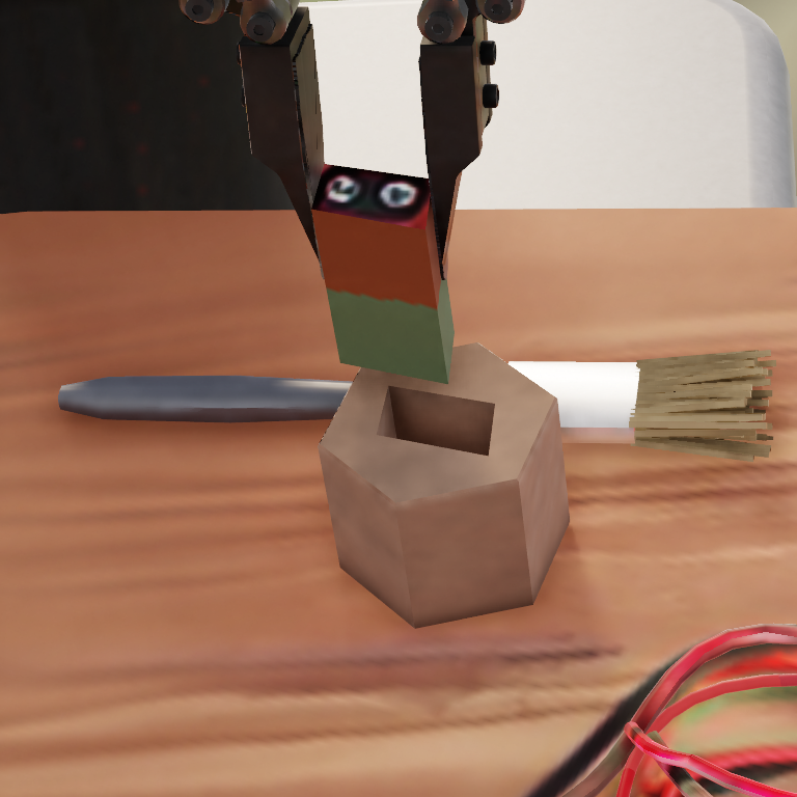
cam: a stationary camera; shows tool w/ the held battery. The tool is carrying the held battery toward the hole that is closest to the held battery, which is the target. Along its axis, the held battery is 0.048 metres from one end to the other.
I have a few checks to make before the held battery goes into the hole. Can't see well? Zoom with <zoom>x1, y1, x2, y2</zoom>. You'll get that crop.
<zoom>170, 100, 590, 520</zoom>
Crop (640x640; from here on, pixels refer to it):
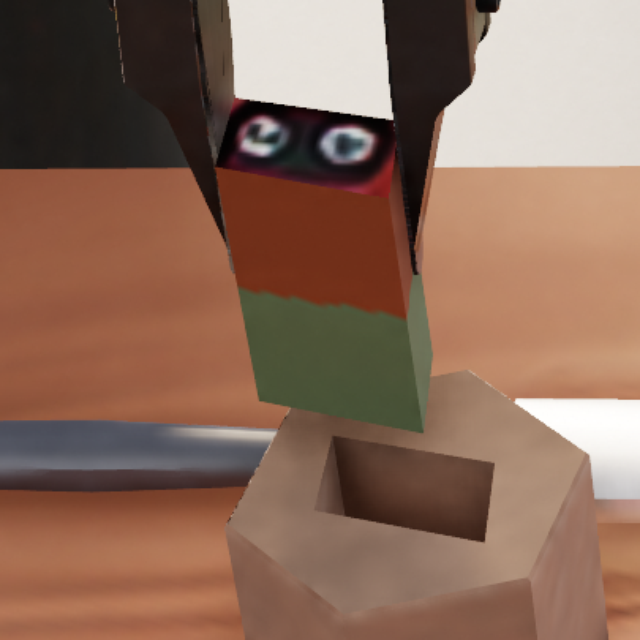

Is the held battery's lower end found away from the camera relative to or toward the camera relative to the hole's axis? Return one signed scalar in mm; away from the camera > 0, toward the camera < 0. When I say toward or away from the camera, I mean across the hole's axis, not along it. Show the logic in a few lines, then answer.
Bottom at x=348, y=379, hole at x=407, y=488
Gap along the axis ≈ 9.8 mm
Pushed straight in, it lands at x=356, y=428
Its miss has a component of 67.0 px away from the camera
Scale that way ≈ 4.47 px/mm
Offset = 67.0 / 4.47 = 15.0 mm
Answer: 15.0

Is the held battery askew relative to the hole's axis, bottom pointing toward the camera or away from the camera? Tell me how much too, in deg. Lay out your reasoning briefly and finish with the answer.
If it were straight, the held battery would be seen about 49° from end-on
It's seen about 45° from end-on
Its upper end leans 49 - 45 = 4° toward the camera, so its bottom points away from the camera
Answer: away, 4°

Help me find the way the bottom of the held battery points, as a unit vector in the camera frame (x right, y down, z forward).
[0.12, 0.69, 0.72]
